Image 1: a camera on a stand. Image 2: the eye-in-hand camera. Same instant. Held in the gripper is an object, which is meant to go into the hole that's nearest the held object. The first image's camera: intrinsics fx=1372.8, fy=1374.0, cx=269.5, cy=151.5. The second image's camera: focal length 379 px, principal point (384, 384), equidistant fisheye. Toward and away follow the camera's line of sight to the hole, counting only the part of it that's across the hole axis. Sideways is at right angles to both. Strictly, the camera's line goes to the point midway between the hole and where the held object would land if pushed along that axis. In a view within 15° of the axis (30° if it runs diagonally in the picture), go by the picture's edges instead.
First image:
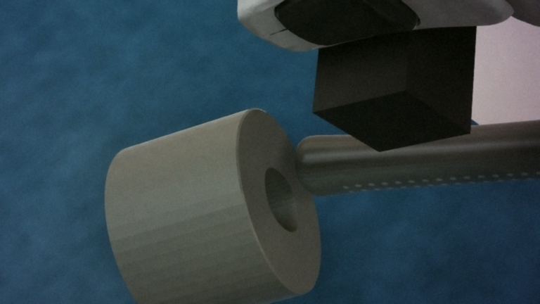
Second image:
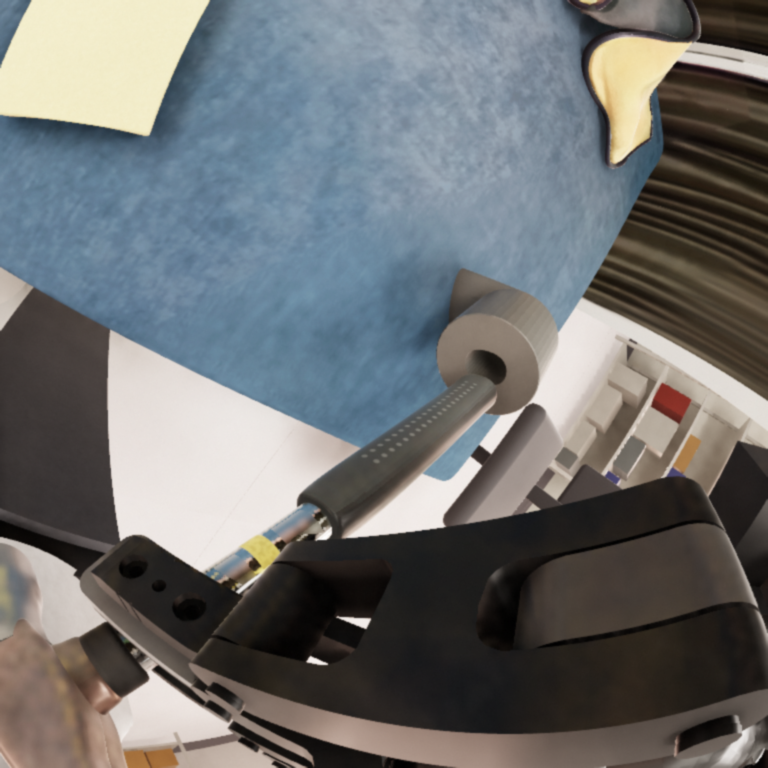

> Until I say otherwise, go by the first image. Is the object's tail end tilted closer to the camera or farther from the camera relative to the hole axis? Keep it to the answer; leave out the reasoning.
Closer
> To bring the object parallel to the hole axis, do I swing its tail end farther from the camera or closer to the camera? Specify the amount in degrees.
Farther, 6.3°
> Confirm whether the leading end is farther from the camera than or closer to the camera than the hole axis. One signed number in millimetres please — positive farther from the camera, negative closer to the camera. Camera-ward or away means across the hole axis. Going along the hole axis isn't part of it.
2.4
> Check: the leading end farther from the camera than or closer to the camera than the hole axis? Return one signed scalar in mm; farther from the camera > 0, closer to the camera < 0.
2.4
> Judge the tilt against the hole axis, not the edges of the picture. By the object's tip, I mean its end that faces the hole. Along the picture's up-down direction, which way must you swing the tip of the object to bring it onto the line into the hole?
Downward
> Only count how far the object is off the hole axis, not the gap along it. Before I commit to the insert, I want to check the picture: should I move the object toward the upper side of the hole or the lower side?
Move it toward the lower side in the picture.
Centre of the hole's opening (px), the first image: (281, 199)
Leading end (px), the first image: (307, 167)
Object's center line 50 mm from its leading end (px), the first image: (450, 156)
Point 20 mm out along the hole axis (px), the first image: (336, 184)
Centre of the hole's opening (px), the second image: (485, 367)
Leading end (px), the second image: (478, 390)
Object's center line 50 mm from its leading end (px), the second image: (438, 423)
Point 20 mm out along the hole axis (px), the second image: (471, 384)
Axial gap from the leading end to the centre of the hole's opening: 11.3 mm
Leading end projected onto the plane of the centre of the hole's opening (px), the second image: (486, 380)
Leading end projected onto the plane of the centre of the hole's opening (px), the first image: (277, 176)
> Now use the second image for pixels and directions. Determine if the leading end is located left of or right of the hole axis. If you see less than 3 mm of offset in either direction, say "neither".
Right
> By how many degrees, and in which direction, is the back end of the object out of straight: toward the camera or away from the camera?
11.7°, toward the camera
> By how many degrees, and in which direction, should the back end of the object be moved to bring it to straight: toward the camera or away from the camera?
11.7°, away from the camera
